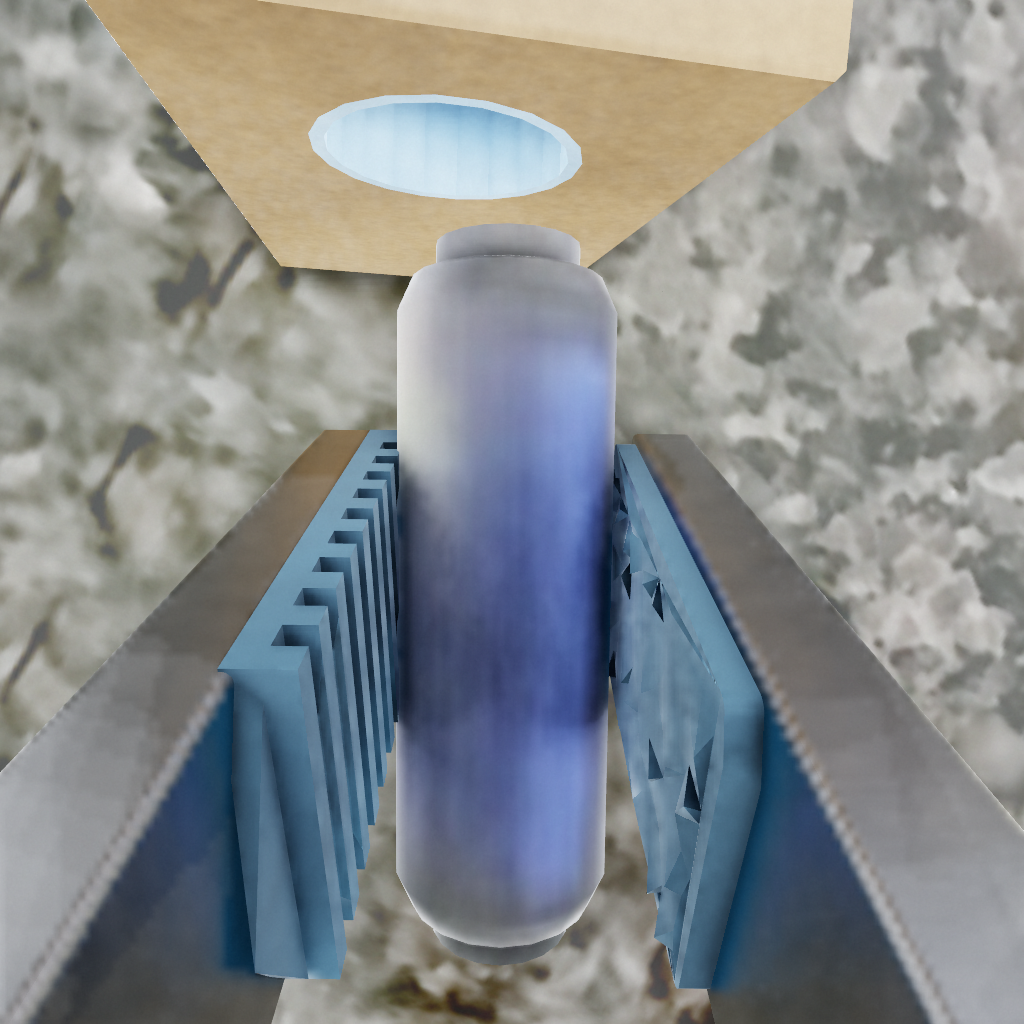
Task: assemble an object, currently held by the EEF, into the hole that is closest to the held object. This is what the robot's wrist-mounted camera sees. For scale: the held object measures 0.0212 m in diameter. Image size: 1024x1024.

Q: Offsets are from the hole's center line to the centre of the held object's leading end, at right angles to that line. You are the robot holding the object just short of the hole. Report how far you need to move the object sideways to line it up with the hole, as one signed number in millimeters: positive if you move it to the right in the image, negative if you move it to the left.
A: -6 mm

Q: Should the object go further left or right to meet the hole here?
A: left

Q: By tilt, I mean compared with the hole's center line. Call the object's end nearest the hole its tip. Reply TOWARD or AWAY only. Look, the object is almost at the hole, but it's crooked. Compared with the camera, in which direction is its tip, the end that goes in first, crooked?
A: AWAY
